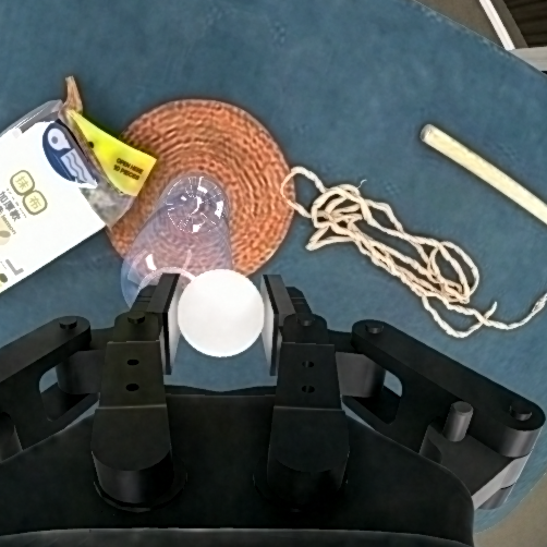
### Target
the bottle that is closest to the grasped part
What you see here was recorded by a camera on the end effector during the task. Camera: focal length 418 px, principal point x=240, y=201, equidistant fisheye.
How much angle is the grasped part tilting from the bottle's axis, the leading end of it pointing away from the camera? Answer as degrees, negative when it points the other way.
20
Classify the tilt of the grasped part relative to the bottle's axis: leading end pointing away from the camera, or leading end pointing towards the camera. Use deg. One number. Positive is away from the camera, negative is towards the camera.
20
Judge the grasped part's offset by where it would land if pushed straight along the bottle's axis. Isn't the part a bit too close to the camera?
Yes
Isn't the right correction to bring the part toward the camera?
No
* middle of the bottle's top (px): x=171, y=299
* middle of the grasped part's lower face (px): x=221, y=310
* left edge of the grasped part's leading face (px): x=179, y=305
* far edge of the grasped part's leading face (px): x=215, y=350
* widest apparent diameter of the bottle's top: 71 px
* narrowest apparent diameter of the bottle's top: 61 px
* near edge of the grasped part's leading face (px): x=226, y=269
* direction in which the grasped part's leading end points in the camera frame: [-0.04, 0.10, 0.99]
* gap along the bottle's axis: 22.5 mm
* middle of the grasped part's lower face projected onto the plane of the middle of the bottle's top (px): x=220, y=284
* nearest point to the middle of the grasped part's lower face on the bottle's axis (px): x=165, y=327
